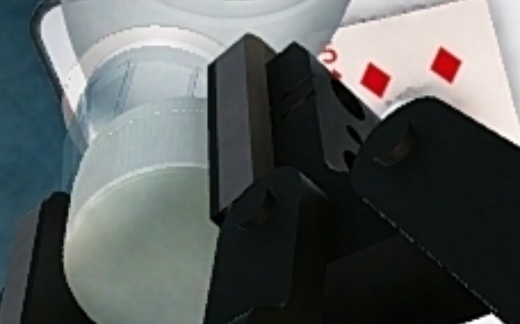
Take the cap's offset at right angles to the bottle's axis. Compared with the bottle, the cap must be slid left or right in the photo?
Left
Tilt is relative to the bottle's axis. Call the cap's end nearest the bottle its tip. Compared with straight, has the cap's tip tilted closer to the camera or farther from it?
Farther from the camera.
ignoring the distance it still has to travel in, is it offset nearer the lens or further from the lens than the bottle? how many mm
nearer the lens, 4 mm
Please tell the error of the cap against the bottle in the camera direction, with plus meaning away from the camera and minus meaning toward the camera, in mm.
-4 mm
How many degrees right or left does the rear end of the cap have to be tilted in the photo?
6° left.
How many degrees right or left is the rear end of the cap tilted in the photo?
6° right.
